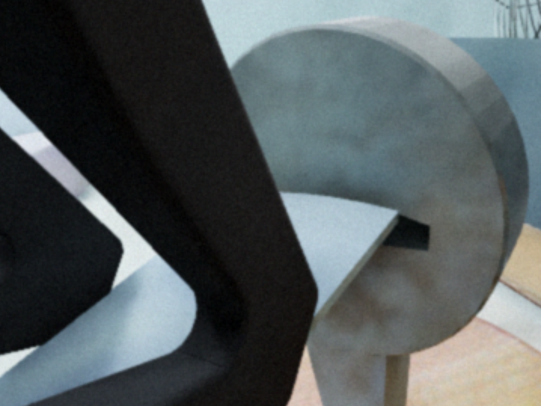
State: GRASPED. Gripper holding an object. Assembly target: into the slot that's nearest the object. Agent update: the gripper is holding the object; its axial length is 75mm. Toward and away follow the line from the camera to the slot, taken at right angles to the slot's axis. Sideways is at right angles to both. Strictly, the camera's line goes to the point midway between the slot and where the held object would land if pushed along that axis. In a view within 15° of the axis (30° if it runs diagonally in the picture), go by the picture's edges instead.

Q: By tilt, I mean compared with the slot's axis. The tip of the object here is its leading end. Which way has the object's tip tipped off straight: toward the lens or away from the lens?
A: Toward the lens, by 5.8°.
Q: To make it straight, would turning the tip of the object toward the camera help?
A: No
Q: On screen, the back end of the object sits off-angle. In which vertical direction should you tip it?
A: Up
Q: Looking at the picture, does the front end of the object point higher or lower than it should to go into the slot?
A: higher
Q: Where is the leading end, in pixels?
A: [307, 202]
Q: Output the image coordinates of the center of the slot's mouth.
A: [325, 218]
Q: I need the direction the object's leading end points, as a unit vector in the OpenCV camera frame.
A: [0.52, -0.59, 0.61]
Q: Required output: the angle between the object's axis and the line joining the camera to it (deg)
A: 45.6°
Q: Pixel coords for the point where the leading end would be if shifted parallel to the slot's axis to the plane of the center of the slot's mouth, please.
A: [312, 199]
